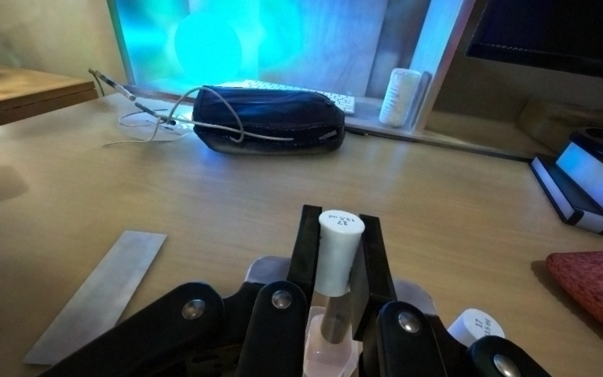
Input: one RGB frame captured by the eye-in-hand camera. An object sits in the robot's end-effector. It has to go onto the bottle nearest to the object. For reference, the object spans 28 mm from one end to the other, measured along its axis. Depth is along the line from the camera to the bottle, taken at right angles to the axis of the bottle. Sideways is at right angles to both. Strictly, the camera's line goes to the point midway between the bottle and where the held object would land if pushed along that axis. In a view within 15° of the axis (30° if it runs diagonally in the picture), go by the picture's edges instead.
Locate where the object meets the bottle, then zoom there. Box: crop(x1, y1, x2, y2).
crop(240, 197, 420, 377)
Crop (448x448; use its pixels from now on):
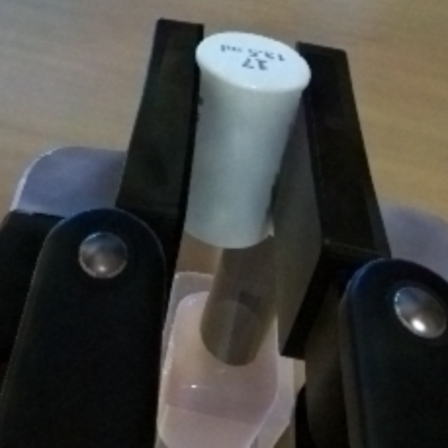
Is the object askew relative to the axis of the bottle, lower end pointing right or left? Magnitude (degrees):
4° right
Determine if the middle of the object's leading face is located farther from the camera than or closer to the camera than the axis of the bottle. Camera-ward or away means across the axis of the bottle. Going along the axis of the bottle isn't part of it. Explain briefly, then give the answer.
Lower end at (220, 207), bottle at (257, 261)
Gap along the axis ≈ 18.0 mm
Pushed straight on, it lands at (202, 270)
Its miss has a component of 30.8 px closer to the camera
Scale that way ≈ 5.02 px/mm
Offset = 30.8 / 5.02 = 6.1 mm
Answer: Closer
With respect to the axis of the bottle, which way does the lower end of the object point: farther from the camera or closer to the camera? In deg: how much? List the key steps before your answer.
Lower end at (220, 207)
20 mm back along its center line: (243, 101)
If it were straight, that would be at (245, 121)
The difference has a component of 20.5 px farther from the camera
At about 4.85 px/mm, that's 20.5 / 4.85 = 4.2 mm
Its tail end leans asin(4.2 / 20) = 12° that way, so its lower end points closer to the camera
Answer: 12° closer
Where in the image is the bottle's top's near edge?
(248, 294)
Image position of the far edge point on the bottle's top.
(266, 232)
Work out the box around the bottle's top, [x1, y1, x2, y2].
[221, 228, 294, 297]
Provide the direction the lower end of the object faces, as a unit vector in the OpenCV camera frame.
[-0.14, 0.92, 0.36]
